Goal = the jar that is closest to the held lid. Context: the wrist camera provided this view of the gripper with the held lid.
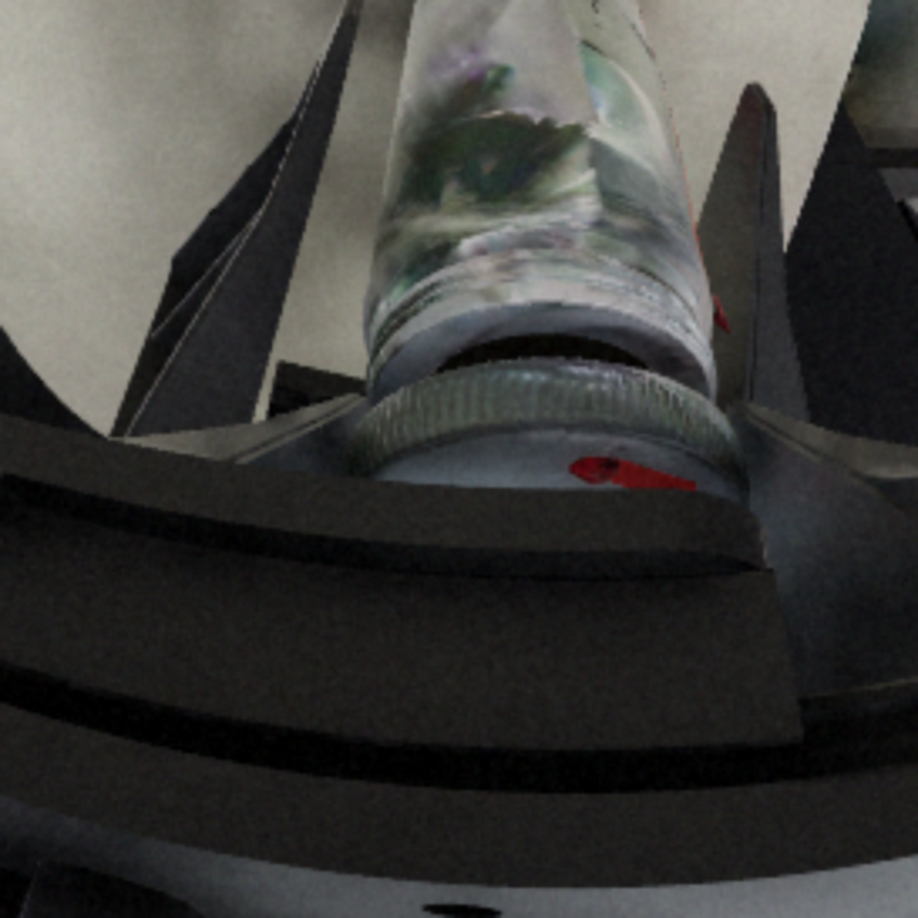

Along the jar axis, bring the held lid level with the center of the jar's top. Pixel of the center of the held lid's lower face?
(542,457)
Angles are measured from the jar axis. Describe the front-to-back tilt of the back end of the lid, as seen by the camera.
Leaning away from the camera
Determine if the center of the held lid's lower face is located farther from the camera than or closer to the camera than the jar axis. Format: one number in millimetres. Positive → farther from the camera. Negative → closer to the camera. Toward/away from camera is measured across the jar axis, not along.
10
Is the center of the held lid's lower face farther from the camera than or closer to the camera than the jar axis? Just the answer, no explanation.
farther
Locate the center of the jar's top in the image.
(541,416)
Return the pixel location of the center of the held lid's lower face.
(543,473)
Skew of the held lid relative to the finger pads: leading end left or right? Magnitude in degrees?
Hard to tell from this view: probably between 26 degrees left and 14 degrees right. A closer look or another angle would help.
